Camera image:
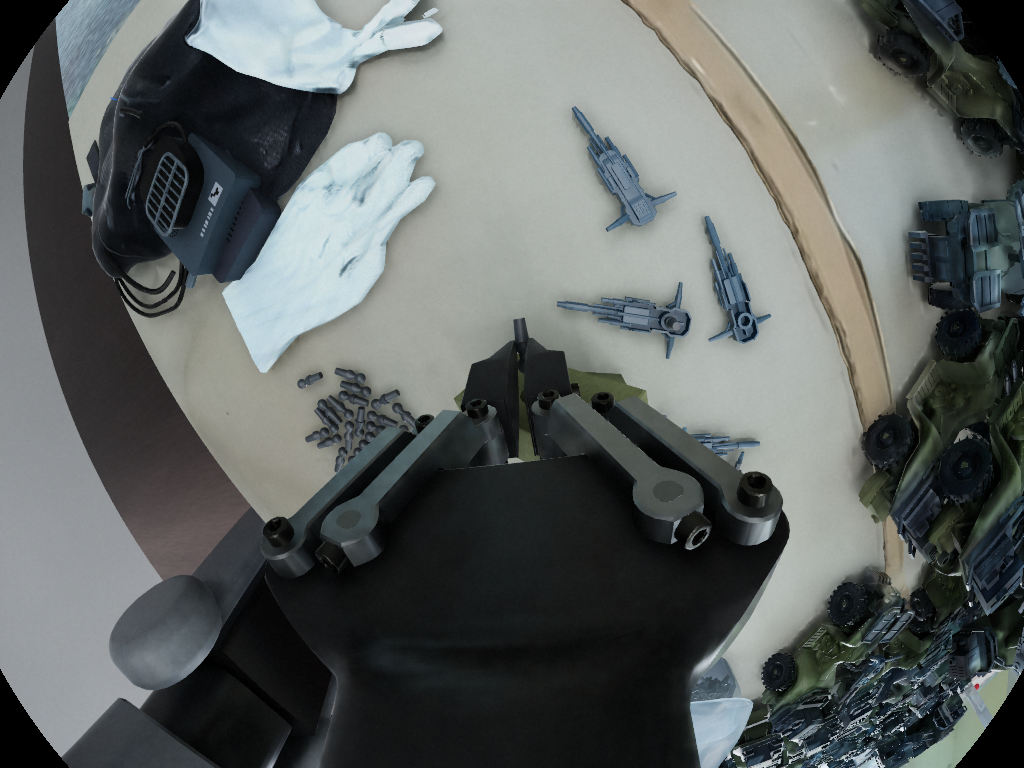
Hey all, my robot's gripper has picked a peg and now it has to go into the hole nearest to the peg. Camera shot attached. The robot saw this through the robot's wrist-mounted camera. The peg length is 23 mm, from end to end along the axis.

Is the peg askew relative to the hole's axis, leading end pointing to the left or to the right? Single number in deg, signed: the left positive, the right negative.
+12
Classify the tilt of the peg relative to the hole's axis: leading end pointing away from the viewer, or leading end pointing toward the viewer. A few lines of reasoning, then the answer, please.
If it were straight, the peg would be seen about 56° from end-on
It's seen about 78° from end-on
Its rear end leans 78 - 56 = 22° away from the viewer, so its leading end points toward the viewer
Answer: toward
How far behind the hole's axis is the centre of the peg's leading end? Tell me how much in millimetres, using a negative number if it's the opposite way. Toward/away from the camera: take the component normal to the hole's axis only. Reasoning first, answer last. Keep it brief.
Leading end at [527, 374], hole at [535, 392]
Gap along the axis ≈ 7.5 mm
Pushed straight in, it lands at [532, 387]
Its miss has a component of 5.9 px away from the viewer
Scale that way ≈ 1.43 px/mm
Offset = 5.9 / 1.43 = 4.1 mm
Answer: +4.1
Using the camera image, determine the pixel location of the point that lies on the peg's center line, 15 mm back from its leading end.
[521, 338]
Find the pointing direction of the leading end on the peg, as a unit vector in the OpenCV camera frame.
[0.15, 0.96, 0.22]
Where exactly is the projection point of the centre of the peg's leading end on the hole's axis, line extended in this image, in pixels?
[530, 379]
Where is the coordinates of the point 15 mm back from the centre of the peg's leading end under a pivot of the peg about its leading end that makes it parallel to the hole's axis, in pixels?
[515, 344]
